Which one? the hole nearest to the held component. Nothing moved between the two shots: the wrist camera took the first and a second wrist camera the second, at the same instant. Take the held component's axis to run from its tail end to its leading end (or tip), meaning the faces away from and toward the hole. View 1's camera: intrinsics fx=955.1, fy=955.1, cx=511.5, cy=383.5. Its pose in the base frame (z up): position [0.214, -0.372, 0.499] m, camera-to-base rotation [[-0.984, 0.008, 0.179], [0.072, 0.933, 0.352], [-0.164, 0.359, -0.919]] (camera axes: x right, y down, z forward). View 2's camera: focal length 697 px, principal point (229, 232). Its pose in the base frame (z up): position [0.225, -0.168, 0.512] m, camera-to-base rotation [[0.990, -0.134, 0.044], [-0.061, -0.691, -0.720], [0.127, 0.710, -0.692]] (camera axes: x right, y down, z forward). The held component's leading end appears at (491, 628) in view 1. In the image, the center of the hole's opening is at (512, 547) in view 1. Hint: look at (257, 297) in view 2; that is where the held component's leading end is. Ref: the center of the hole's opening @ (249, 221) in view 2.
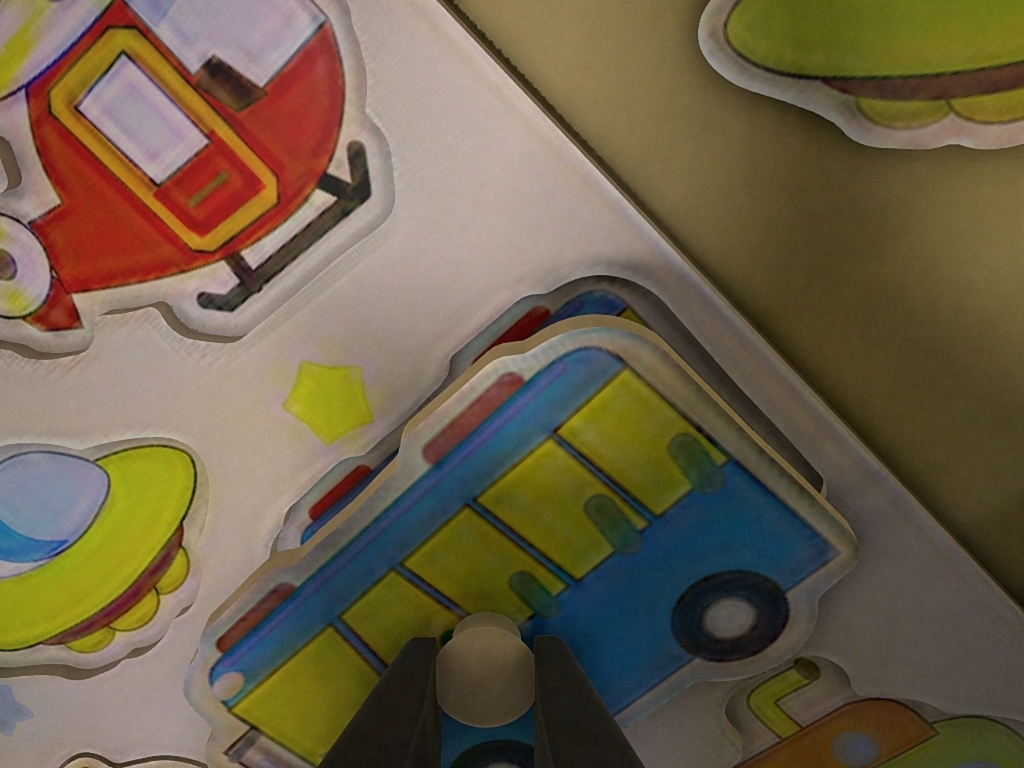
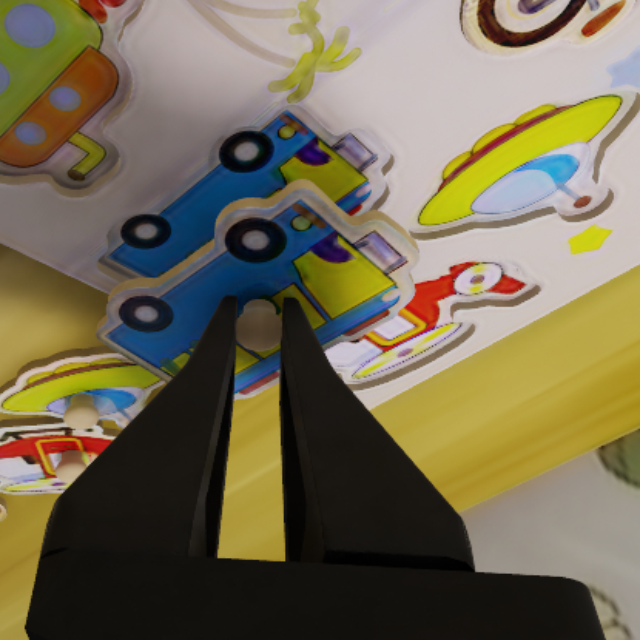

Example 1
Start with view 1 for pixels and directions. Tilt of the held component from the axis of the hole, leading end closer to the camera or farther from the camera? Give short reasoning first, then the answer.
If it were straight, the held component would be seen about 37° from end-on
It's seen about 40° from end-on
Its tail end leans 40 - 37 = 3° farther from the camera, so its leading end points closer to the camera
=> closer

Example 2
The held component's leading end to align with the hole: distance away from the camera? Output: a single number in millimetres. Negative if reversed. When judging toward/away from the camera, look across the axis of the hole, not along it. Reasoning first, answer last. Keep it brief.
View 1: leading end at (491, 628), hole at (512, 547)
View 2: leading end at (257, 297), hole at (249, 221)
Let g be the gap along the axis, d the offset away from view 1's camera, and s the offset to the right in view 1
s ≈ 0.5 mm
In view 1 it looks 9.9 mm out along the axis: 0.53 g + 0.85 d = 9.9
In view 2 it looks 18.7 mm out along the axis: 0.71 g - 0.63 d - 0.3 s = 18.7
Solving: g = 23.7 mm, d = -3.2 mm
=> 3.2

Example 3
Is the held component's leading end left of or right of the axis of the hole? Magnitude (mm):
right, 0.5 mm

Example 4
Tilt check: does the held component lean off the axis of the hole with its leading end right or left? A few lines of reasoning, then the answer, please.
Leading end at (491, 628)
10 mm back along its center line: (490, 688)
If it were straight, that would be at (474, 681)
The difference has a component of 16.6 px right
At about 9.05 px/mm, that's 16.6 / 9.05 = 1.8 mm
Its tail end leans asin(1.8 / 10) = 10° that way, so its leading end points left
=> left

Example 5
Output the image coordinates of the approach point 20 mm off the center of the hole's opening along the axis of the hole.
(486, 630)

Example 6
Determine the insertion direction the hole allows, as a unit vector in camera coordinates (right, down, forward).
[0.16, -0.36, 0.92]

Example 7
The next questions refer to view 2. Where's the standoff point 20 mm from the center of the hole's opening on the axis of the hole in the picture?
(261, 278)

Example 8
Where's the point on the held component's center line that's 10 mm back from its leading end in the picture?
(257, 327)

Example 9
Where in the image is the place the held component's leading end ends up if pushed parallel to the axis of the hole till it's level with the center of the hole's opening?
(244, 229)

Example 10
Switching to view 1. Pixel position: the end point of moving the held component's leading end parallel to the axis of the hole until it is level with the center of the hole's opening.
(521, 530)
